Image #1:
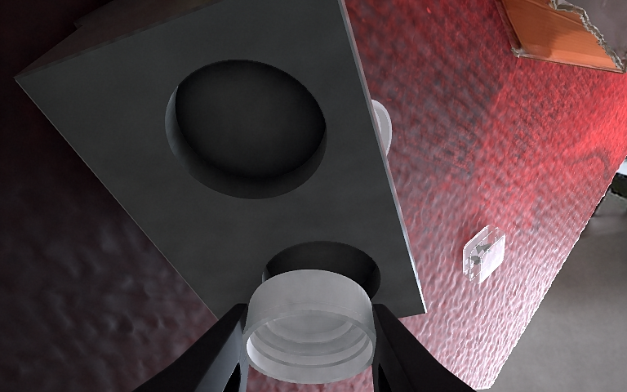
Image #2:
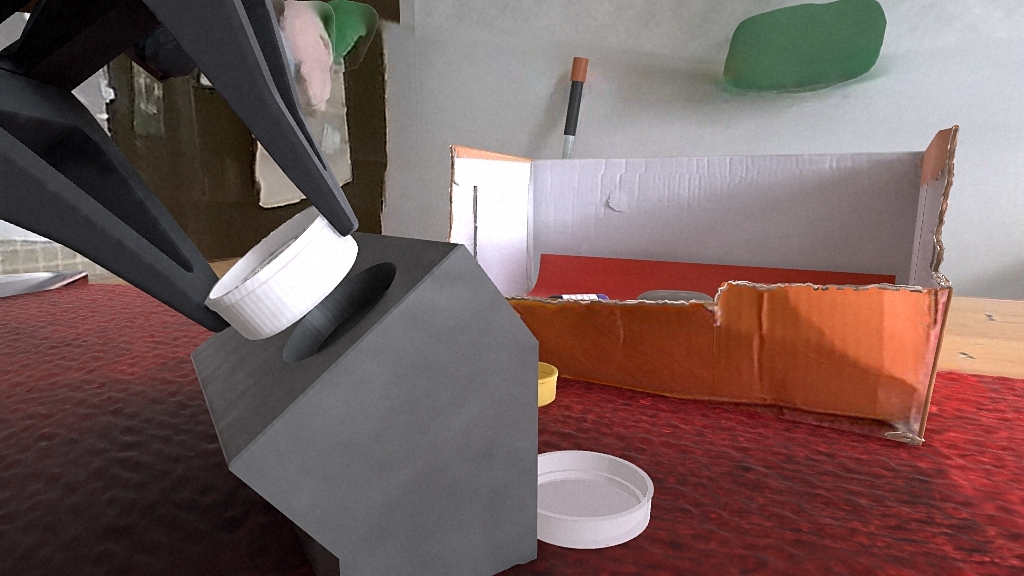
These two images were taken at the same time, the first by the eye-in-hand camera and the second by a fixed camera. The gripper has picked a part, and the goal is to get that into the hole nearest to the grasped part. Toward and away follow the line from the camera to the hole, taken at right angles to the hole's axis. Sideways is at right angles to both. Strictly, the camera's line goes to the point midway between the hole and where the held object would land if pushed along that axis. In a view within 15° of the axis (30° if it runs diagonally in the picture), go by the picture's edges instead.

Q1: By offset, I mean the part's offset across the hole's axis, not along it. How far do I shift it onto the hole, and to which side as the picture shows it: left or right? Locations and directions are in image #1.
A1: 3.1 mm to the right
